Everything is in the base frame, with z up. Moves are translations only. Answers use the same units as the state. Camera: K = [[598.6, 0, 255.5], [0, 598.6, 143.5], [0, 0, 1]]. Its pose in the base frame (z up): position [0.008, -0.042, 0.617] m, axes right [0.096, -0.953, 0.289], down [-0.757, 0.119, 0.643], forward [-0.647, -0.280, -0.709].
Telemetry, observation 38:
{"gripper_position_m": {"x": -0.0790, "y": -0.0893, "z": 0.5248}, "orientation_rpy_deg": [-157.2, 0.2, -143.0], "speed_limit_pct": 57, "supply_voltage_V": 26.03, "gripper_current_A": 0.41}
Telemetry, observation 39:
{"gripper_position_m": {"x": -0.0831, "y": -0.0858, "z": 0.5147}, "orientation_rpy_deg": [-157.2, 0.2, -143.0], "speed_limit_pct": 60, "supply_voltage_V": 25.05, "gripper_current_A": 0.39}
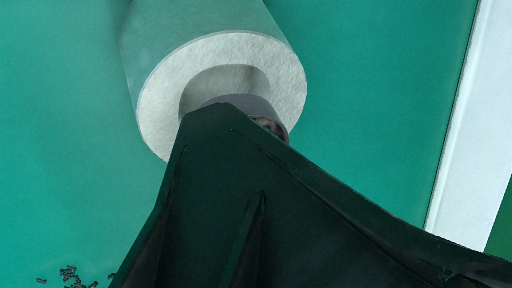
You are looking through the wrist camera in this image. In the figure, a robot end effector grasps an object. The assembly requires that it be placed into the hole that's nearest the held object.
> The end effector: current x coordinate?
-0.0831 m
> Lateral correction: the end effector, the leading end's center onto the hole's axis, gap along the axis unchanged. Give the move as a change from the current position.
{"x": -0.0010, "y": -0.0020, "z": 0.0000}
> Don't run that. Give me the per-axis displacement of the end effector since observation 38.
{"x": -0.0041, "y": 0.0035, "z": -0.0101}
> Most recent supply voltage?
25.05 V
